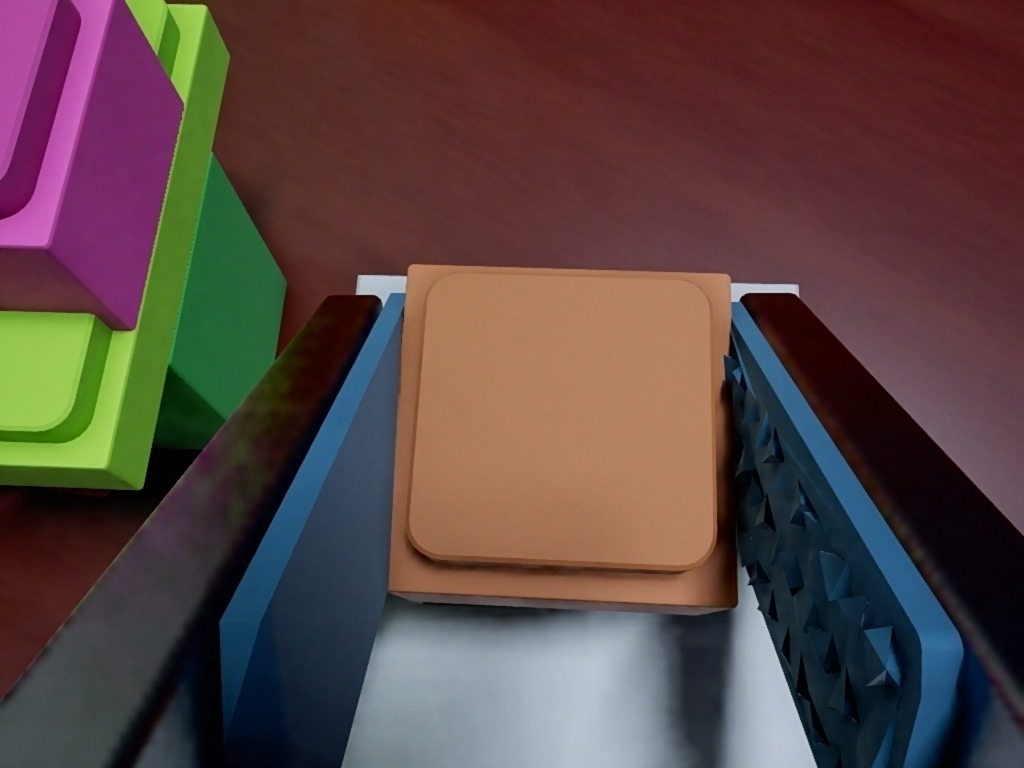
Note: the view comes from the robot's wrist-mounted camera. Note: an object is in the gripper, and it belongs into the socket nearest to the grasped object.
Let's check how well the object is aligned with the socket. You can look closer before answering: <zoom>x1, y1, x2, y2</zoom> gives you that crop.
<zoom>310, 180, 890, 760</zoom>
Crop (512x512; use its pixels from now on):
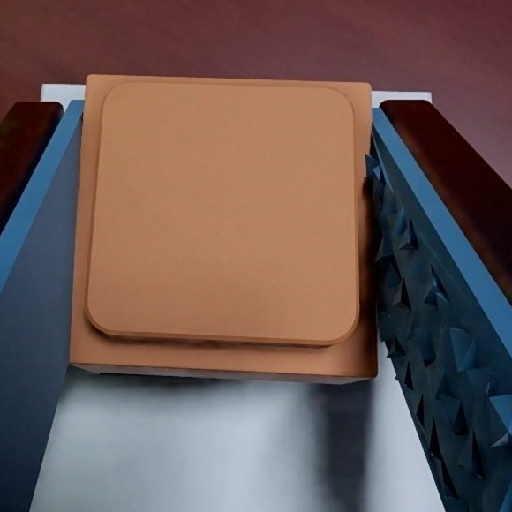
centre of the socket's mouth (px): (221, 249)
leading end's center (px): (220, 251)
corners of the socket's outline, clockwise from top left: (105, 131), (344, 137), (354, 383), (85, 373)
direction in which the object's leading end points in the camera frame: [0.04, 0.29, 0.96]
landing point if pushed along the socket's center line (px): (219, 264)
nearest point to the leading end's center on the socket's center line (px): (223, 235)
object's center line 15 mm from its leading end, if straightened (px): (223, 214)
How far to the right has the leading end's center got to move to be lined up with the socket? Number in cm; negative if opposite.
0.0
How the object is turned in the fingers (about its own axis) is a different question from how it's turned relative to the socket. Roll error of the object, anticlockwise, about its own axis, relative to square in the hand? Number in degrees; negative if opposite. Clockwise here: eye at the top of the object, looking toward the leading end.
-2
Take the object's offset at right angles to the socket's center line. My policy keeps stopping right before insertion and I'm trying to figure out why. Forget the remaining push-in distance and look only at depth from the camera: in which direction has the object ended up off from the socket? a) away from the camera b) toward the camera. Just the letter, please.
b
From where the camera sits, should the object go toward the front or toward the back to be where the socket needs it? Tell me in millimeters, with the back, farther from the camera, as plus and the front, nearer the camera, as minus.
+2 mm
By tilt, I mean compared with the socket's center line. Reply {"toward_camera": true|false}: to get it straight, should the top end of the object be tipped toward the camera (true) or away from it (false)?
{"toward_camera": false}
